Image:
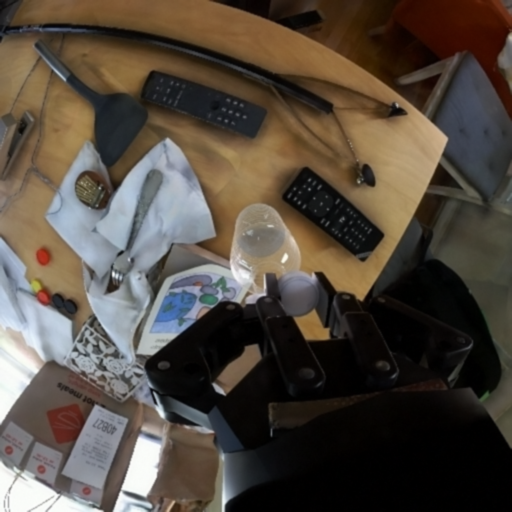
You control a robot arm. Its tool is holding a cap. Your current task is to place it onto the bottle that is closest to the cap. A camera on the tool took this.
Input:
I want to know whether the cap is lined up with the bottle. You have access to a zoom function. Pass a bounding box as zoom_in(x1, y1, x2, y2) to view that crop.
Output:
zoom_in(230, 210, 350, 330)
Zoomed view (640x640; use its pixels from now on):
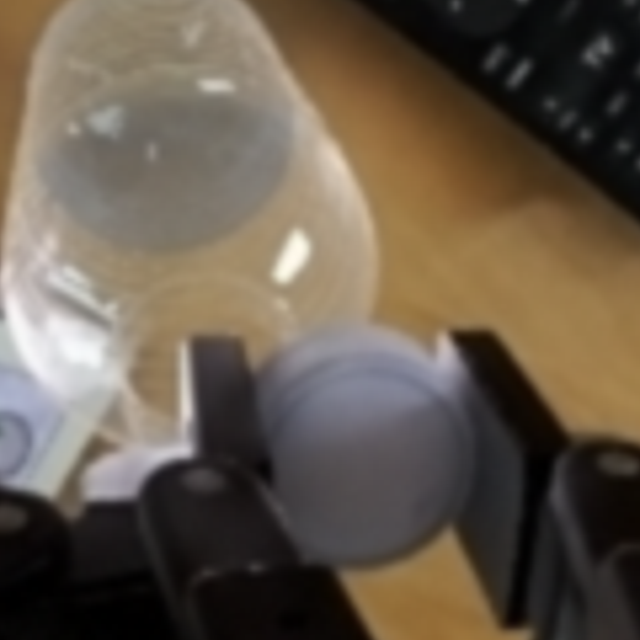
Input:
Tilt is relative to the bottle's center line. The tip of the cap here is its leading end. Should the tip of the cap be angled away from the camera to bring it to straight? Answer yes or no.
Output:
no
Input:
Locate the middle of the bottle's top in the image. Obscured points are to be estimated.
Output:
(205, 366)
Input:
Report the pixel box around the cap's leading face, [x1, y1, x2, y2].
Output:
[229, 322, 458, 540]
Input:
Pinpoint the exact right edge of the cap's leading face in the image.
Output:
(455, 401)
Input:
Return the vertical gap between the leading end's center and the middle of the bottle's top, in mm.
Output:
27.7
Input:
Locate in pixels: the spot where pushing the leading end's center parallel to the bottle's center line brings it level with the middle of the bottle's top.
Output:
(311, 343)
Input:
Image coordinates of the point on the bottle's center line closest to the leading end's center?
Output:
(222, 460)
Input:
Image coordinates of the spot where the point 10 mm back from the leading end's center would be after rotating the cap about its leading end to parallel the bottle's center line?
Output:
(359, 474)
